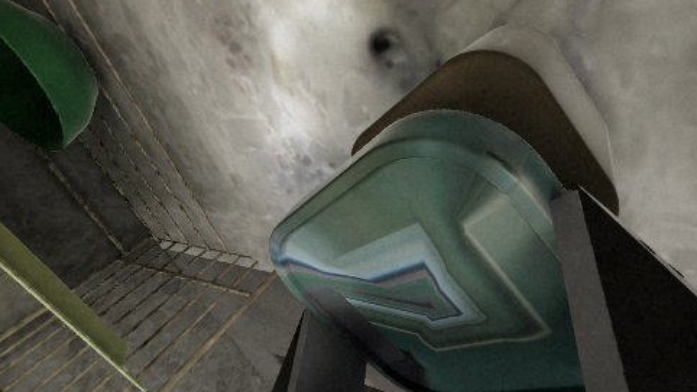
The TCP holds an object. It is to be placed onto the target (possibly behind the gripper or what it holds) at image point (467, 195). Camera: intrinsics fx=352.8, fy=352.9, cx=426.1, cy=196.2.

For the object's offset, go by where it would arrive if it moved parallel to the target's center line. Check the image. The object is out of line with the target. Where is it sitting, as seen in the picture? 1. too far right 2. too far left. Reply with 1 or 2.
1
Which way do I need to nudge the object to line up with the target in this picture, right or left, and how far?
Left, 5 mm
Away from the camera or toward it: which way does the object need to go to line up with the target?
toward
